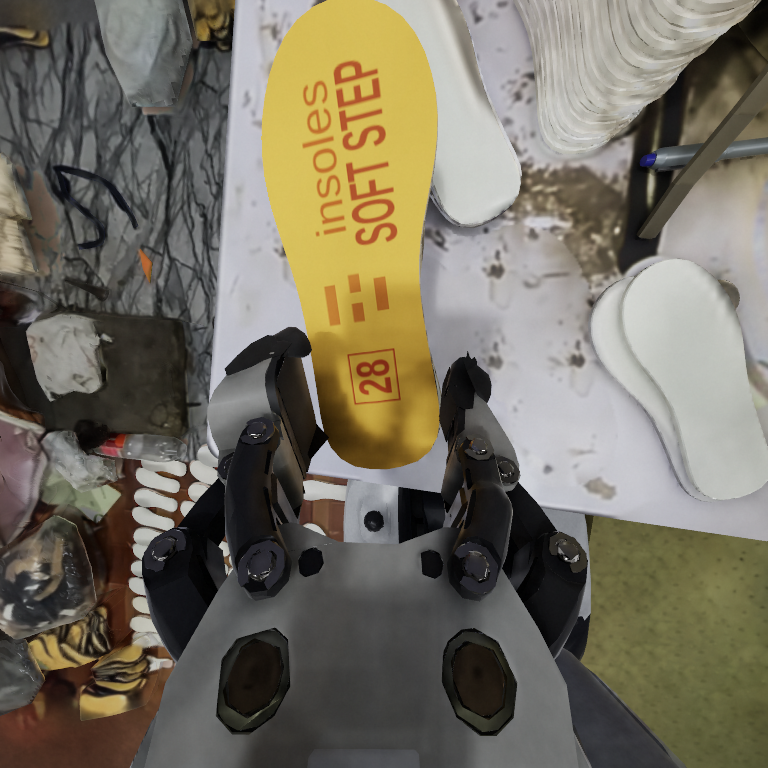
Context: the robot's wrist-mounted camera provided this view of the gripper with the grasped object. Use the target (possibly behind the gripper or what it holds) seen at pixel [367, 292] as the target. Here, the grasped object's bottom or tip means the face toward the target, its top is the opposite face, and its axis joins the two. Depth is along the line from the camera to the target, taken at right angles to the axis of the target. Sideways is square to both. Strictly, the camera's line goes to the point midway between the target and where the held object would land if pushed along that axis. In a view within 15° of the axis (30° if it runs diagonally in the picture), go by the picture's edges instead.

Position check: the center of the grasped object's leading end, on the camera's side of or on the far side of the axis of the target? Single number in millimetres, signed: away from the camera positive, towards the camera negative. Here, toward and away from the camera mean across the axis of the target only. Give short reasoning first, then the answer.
Bottom at x=353, y=260, target at x=367, y=292
Gap along the axis ≈ 39.0 mm
Pushed straight on, it lands at x=365, y=283
Its miss has a component of 8.7 px away from the camera
Scale that way ≈ 1.73 px/mm
Offset = 8.7 / 1.73 = 5.0 mm
=> 5.0
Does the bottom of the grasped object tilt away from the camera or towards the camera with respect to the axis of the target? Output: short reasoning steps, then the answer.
If it were straight, the grasped object would be seen about 21° from end-on
It's seen about 20° from end-on
Its top leans 21 - 20 = 1° towards the camera, so its bottom points away from the camera
=> Away
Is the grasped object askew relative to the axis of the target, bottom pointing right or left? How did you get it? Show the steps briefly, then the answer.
Bottom at x=353, y=260
10 mm back along its center line: x=347, y=253
If it were straight, that would be at x=349, y=252
The difference has a component of 2.3 px left
At about 2.41 px/mm, that's 2.3 / 2.41 = 1.0 mm
Its top leans asin(1.0 / 10) = 6° that way, so its bottom points right
=> Right
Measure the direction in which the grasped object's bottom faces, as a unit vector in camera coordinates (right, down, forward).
[0.14, -0.14, 0.98]
